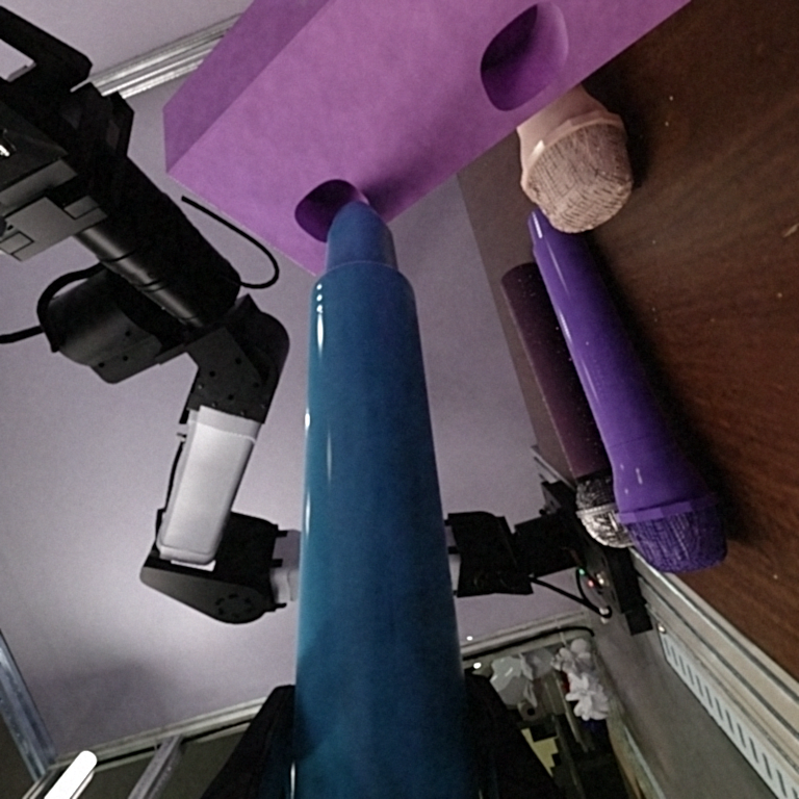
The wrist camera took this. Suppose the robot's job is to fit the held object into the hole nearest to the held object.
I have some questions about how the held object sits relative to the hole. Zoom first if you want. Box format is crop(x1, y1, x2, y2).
crop(220, 130, 540, 450)
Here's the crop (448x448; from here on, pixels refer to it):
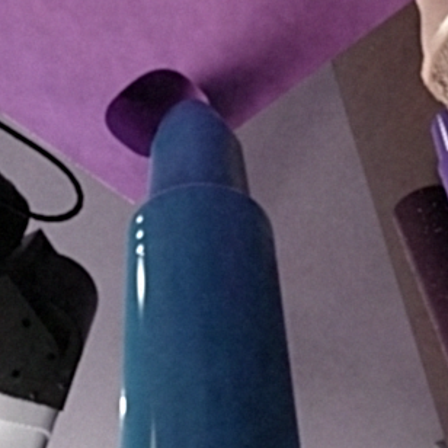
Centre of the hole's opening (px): [159, 116]
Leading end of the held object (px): [196, 127]
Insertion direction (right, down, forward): [-0.26, -0.88, 0.41]
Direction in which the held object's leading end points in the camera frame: [-0.07, -0.88, 0.47]
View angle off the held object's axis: 39°
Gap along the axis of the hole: 3.8 mm
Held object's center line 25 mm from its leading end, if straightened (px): [220, 202]
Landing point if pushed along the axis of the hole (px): [193, 116]
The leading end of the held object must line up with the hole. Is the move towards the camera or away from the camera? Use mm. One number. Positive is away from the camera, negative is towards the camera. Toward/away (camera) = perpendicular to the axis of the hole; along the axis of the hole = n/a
-3.0
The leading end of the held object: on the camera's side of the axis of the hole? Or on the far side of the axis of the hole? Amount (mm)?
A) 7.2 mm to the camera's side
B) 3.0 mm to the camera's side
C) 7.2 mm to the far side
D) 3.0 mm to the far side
D
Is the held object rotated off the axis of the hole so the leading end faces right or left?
Right
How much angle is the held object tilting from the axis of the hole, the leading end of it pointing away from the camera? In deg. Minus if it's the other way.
5
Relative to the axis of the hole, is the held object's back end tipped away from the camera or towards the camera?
Towards
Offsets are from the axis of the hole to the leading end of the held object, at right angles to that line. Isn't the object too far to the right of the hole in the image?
Yes
